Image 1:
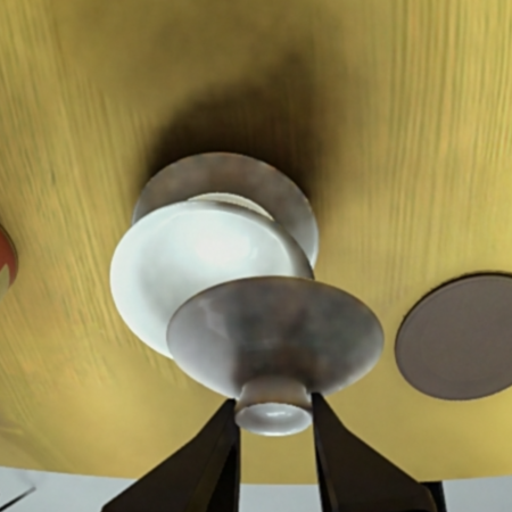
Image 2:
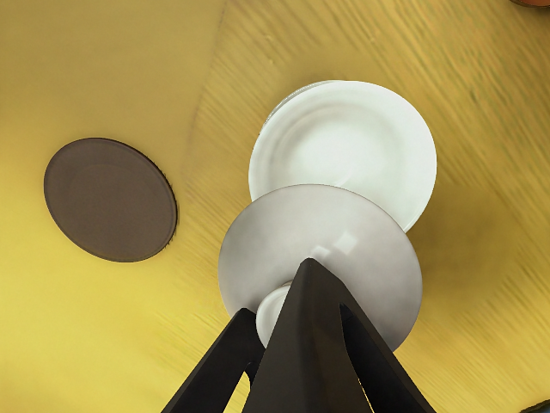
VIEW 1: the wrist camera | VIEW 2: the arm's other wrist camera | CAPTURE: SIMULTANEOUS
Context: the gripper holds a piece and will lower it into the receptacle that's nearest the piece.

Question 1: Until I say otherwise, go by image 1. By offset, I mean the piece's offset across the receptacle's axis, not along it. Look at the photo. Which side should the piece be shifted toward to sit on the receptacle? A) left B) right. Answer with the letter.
A
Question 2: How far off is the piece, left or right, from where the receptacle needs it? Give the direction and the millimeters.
26.6 mm right
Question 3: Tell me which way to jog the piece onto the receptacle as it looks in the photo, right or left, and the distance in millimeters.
Left, 26.6 millimeters
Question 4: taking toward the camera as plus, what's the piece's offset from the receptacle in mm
+14.9 mm
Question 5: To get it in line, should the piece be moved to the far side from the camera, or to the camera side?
To the far side from the camera, 14.9 mm.
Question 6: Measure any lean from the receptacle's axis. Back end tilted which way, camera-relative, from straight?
Away from the camera.
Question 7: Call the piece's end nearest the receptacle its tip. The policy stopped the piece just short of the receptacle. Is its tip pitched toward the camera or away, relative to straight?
Its tip is pitched toward the camera.
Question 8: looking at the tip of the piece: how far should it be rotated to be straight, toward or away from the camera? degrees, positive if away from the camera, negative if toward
+14°
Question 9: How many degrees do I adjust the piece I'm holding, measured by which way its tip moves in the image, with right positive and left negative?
4°
